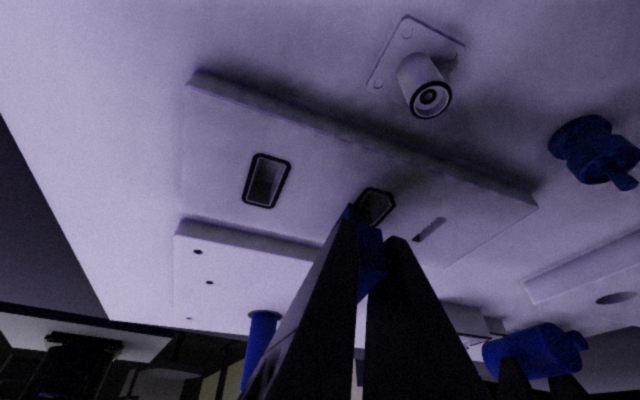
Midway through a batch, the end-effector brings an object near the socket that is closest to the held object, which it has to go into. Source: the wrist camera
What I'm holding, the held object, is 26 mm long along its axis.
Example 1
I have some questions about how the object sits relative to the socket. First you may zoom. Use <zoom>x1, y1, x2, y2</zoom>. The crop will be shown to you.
<zoom>290, 130, 440, 280</zoom>
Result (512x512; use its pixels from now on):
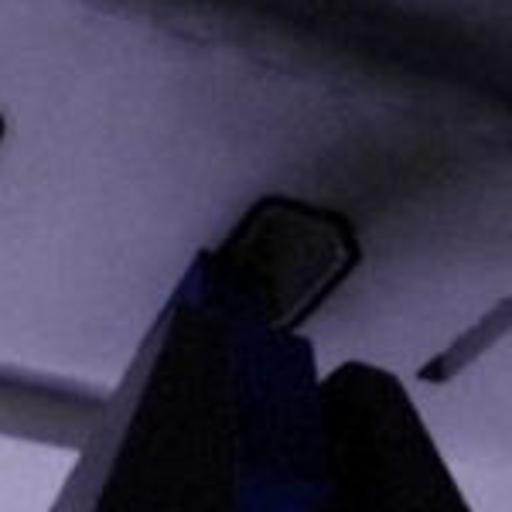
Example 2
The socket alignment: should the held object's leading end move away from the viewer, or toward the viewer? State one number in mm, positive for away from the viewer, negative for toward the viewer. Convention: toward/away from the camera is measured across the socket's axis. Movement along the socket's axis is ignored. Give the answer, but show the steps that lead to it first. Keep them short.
Leading end at [201, 313], socket at [269, 280]
Gap along the axis ≈ 1.3 mm
Pushed straight in, it lands at [200, 304]
Its miss has a component of 16.1 px away from the viewer
Scale that way ≈ 5.9 px/mm
Offset = 16.1 / 5.9 = 2.7 mm
So: -2.7
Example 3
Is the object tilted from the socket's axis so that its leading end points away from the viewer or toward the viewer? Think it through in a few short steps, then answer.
If it were straight, the object would be seen about 53° from end-on
It's seen about 46° from end-on
Its back end leans 53 - 46 = 7° toward the viewer, so its leading end points away from the viewer
So: away
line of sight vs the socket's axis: 51°
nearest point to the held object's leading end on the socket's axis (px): [270, 289]
